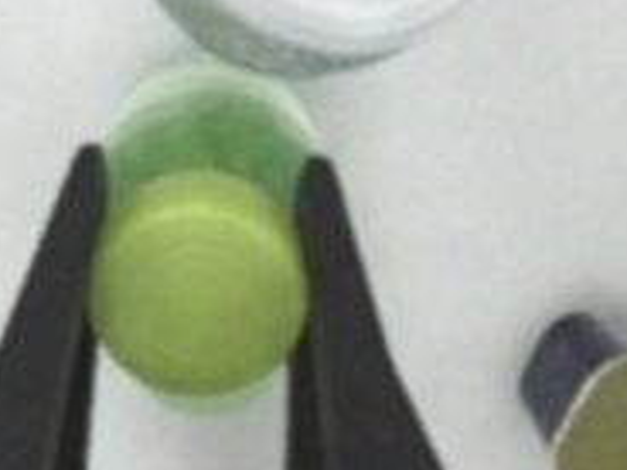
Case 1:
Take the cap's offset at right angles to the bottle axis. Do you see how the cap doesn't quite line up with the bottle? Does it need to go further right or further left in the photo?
It needs to go further right.
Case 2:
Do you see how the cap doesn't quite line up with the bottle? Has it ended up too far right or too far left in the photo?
It's ended up too far left.
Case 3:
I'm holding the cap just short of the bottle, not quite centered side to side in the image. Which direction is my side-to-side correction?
Rightward.
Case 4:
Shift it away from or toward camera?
Away
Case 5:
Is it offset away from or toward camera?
Toward
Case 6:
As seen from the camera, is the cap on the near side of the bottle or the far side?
near
